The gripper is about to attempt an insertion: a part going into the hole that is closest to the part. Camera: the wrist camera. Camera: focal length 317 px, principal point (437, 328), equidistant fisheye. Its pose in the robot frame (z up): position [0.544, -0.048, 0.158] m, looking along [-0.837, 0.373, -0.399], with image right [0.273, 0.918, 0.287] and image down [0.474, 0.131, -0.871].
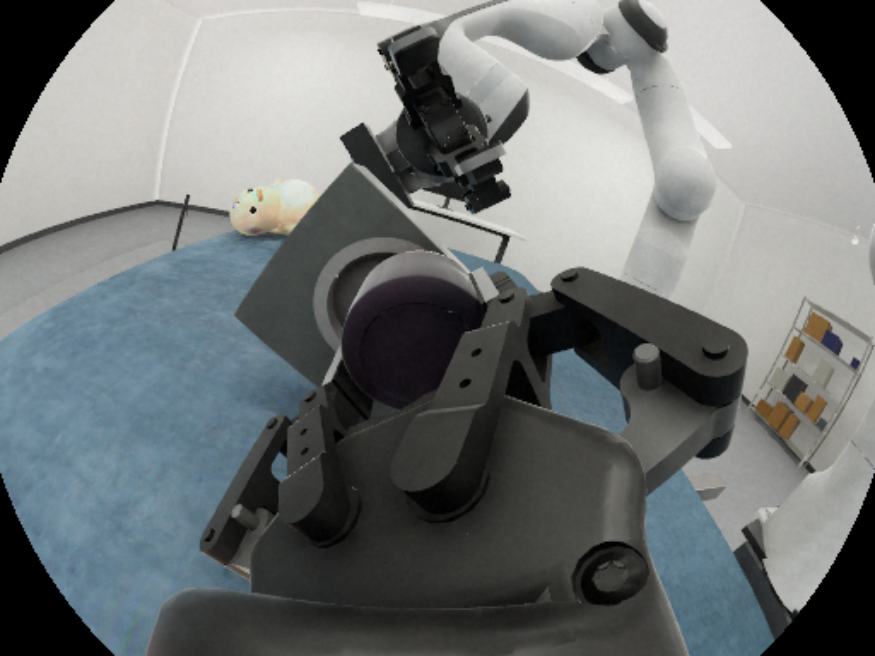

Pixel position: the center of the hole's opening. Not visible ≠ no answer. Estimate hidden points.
(384, 310)

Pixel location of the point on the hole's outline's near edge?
(395, 252)

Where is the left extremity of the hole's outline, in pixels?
(327, 299)

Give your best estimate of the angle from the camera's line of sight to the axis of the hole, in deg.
23°

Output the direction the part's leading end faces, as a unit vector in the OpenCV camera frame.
[-0.03, -0.43, 0.90]

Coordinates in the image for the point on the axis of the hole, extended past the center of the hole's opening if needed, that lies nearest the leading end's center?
(382, 318)

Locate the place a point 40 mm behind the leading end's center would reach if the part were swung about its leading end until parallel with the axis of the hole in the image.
(418, 352)

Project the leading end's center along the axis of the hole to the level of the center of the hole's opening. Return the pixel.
(420, 303)

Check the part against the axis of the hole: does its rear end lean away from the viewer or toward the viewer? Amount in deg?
0°

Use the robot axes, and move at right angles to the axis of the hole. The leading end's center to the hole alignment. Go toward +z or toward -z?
-z

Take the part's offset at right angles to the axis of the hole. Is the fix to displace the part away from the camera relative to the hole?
Yes

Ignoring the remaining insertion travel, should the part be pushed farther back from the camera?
Yes.

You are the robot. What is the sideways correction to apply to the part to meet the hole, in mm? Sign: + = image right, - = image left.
-17 mm

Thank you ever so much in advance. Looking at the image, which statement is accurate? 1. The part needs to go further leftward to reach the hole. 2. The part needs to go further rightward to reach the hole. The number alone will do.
1

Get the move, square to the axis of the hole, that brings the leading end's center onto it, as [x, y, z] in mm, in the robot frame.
[-4.1, -15.9, -8.8]

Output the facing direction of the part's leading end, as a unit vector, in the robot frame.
[-0.97, 0.25, 0.01]
